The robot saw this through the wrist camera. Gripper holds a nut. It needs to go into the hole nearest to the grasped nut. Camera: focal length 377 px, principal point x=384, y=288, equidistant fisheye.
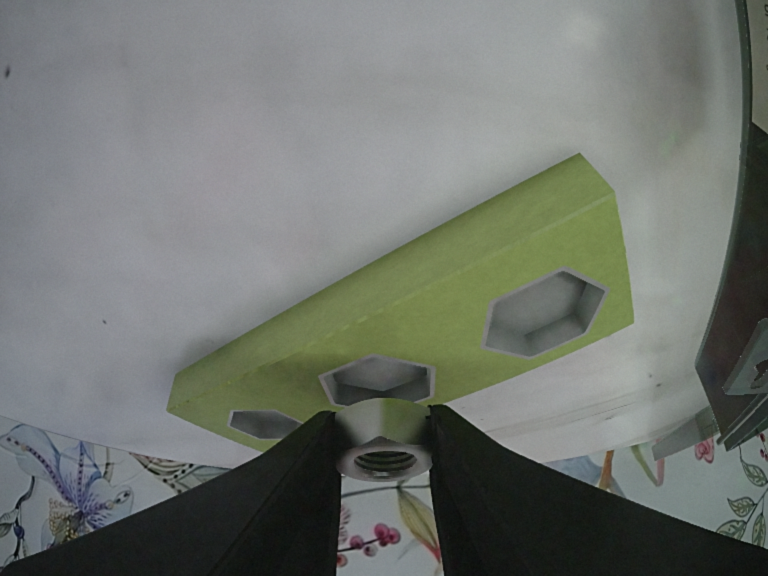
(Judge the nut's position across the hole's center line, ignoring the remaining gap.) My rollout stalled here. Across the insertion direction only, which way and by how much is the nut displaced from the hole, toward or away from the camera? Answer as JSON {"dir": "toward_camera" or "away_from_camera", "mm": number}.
{"dir": "toward_camera", "mm": 3.0}
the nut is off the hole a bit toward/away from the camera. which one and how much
toward, 3.0 mm
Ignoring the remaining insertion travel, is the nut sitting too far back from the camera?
No.
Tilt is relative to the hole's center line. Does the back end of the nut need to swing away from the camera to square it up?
Yes
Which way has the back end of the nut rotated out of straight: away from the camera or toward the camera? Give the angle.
Toward the camera, 6.6°
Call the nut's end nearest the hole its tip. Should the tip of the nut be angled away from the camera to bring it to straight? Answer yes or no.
no
